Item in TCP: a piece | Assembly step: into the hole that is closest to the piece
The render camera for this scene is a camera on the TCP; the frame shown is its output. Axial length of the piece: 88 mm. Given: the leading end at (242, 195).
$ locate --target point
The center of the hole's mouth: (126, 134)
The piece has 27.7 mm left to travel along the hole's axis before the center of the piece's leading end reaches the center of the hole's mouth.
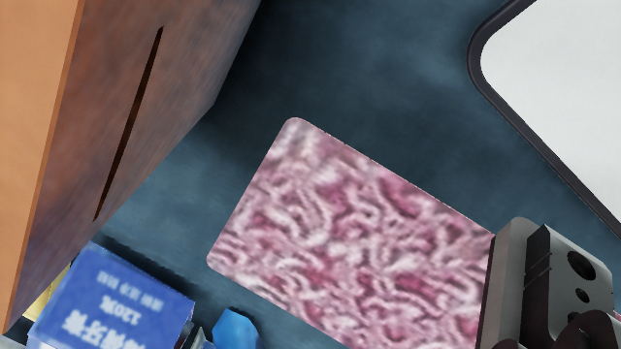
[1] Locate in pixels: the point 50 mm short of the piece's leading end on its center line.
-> (420, 304)
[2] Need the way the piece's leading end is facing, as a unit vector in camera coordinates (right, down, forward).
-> [-0.85, -0.52, -0.05]
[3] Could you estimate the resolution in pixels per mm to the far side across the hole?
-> 1.1
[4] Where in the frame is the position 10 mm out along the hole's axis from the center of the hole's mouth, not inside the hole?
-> (166, 159)
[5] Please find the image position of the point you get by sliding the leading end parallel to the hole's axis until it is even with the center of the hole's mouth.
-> (141, 133)
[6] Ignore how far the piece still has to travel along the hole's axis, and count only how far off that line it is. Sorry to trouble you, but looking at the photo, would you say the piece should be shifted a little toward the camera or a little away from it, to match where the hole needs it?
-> toward
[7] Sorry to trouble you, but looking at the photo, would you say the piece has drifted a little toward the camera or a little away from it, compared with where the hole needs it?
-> away
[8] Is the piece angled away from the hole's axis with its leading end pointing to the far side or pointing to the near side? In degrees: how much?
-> near side, 0.5 degrees
